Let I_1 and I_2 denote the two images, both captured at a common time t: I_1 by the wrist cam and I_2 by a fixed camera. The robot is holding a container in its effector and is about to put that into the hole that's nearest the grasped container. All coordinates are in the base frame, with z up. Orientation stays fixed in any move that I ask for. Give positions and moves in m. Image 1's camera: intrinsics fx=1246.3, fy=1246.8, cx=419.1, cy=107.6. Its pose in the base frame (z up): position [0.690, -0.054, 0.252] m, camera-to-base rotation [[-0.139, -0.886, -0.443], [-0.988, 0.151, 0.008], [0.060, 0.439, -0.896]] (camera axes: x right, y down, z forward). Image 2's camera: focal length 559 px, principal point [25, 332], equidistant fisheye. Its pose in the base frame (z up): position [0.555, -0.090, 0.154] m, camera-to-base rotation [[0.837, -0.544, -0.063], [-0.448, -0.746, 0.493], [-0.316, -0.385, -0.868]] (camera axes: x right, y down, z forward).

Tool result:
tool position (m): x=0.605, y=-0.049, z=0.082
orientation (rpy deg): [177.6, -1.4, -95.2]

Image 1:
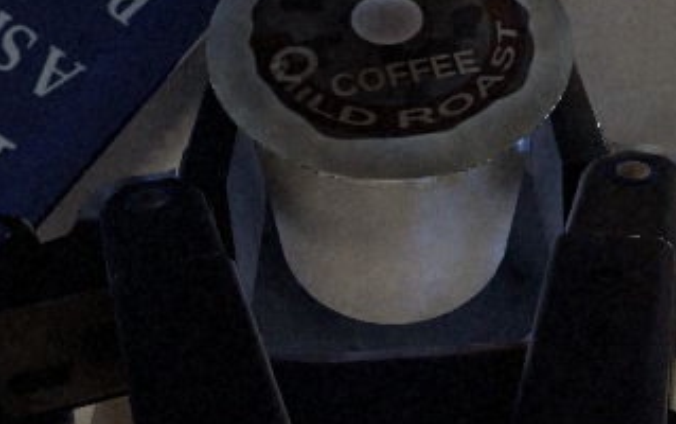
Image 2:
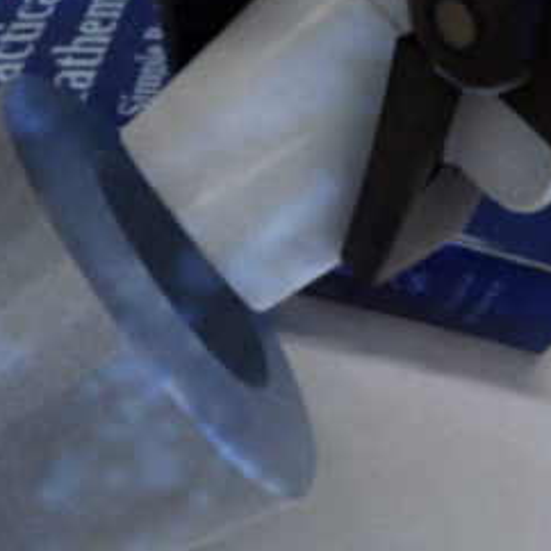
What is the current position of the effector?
x=0.605, y=-0.049, z=0.082

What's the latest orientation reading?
[177.6, -1.4, -95.2]

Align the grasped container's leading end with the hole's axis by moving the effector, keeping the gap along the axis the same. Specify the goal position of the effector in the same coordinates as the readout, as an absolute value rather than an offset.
x=0.604, y=-0.055, z=0.082
